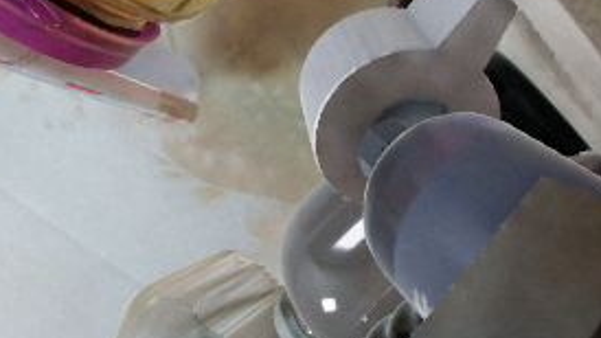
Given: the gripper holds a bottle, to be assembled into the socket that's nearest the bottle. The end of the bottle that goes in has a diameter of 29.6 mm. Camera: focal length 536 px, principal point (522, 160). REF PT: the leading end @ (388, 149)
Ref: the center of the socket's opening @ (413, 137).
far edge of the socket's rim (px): (429, 170)
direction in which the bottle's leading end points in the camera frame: [-0.65, -0.41, 0.64]
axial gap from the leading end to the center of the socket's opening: 19.3 mm

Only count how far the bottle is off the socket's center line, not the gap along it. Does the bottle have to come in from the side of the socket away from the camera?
No

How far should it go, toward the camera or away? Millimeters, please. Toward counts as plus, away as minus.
-13.3 mm

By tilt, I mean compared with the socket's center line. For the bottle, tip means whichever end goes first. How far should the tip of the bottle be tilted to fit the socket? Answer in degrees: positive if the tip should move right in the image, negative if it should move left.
+16.1°

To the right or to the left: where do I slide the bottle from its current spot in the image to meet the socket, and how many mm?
To the right, 8.9 mm

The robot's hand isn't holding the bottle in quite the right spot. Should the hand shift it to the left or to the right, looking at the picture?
It should shift it to the right.
